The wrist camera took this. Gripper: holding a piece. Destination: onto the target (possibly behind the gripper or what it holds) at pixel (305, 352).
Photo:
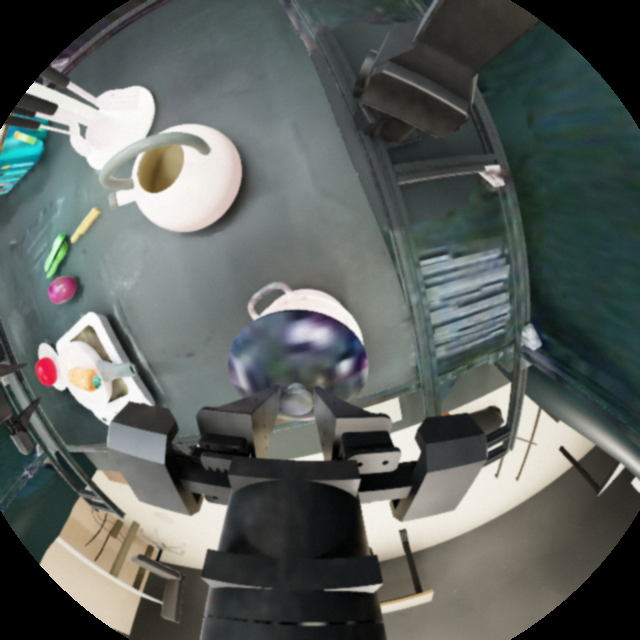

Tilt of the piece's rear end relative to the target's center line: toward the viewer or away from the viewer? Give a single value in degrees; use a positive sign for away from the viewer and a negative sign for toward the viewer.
10
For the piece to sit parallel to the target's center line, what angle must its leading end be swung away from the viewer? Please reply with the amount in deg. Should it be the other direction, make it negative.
10
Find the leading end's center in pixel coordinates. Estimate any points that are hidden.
[297, 373]
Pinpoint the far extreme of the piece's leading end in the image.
[295, 418]
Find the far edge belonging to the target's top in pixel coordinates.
[302, 400]
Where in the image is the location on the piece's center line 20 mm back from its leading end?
[296, 390]
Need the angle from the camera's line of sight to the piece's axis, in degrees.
40°
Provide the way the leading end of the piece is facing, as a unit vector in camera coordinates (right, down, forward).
[-0.04, -0.46, 0.88]
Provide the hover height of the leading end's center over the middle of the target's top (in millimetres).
39.6 mm
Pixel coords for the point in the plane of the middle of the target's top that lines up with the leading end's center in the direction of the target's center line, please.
[299, 352]
